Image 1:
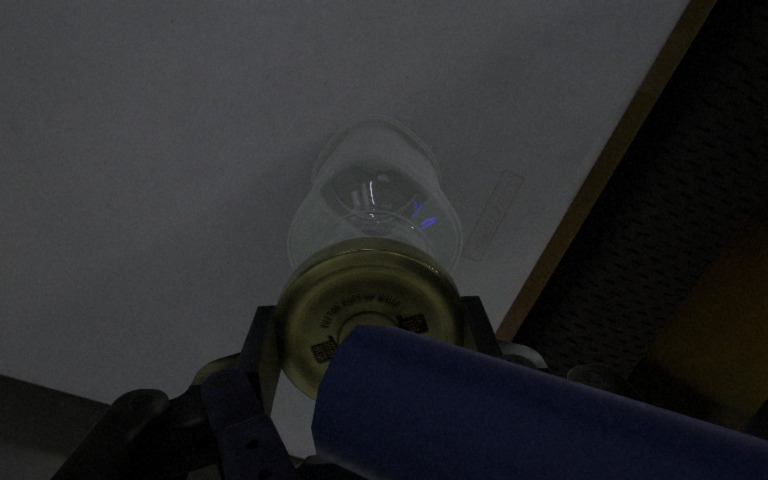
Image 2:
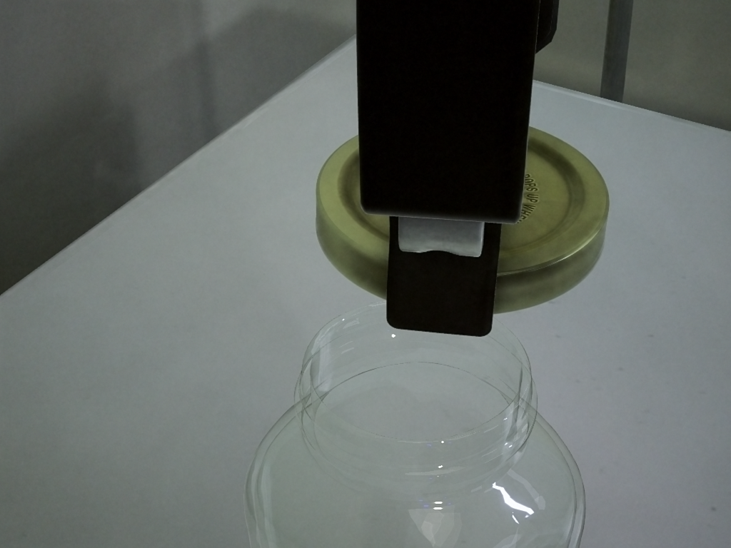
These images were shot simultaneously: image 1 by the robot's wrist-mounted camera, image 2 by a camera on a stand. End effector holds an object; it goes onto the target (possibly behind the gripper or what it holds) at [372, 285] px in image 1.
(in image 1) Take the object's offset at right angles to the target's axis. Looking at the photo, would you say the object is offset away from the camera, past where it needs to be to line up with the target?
No
